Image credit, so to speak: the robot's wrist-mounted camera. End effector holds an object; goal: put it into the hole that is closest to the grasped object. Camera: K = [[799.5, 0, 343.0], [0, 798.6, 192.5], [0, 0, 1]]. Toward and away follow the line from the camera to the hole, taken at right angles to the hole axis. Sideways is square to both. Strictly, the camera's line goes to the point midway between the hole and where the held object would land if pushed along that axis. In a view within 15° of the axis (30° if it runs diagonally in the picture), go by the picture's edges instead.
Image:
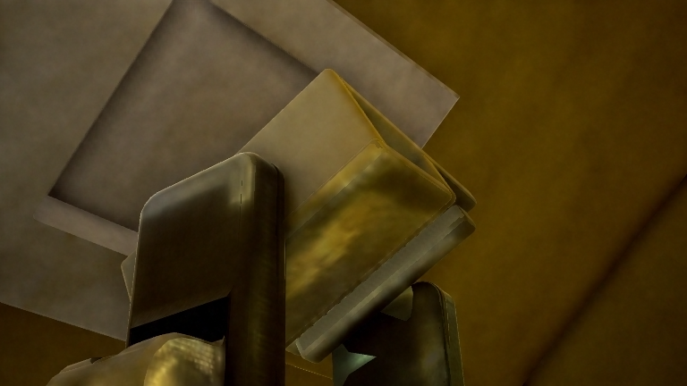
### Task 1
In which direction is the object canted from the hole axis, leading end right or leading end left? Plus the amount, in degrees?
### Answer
Right, 8°
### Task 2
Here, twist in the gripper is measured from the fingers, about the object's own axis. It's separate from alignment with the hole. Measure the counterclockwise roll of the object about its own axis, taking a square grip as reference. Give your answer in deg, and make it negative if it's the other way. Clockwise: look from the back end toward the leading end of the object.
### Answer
1
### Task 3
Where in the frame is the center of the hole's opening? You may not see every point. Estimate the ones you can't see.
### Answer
(216,161)
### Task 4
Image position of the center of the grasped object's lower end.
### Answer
(307,223)
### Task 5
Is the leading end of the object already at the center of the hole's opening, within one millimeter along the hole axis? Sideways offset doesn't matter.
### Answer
No
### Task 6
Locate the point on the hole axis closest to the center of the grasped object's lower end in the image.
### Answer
(251,211)
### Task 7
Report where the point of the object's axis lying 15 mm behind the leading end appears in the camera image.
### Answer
(342,290)
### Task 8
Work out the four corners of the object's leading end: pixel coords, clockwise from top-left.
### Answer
(116,263), (326,63), (469,190), (292,342)
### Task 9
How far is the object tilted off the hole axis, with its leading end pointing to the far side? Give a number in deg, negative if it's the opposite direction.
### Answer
-9
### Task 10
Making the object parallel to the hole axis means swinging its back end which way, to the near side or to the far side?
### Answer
Near side
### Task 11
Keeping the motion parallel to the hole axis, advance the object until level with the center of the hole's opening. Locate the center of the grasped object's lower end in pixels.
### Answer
(267,174)
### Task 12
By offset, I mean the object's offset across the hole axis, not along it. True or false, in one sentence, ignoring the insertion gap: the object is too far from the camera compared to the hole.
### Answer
True, it is too far from the camera.
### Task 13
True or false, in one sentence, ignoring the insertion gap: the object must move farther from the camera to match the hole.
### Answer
False, it must not move farther from the camera.
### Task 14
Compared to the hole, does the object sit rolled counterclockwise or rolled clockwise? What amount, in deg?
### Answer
Clockwise, 7°
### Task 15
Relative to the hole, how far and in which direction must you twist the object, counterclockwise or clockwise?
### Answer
Twist it 7° counterclockwise.
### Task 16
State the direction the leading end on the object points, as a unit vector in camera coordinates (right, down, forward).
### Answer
[-0.38, -0.63, 0.67]
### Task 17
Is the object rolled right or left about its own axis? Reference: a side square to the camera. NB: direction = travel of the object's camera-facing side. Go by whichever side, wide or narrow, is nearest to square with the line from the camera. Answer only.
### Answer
Left
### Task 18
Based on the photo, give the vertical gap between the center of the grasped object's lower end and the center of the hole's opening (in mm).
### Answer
18 mm
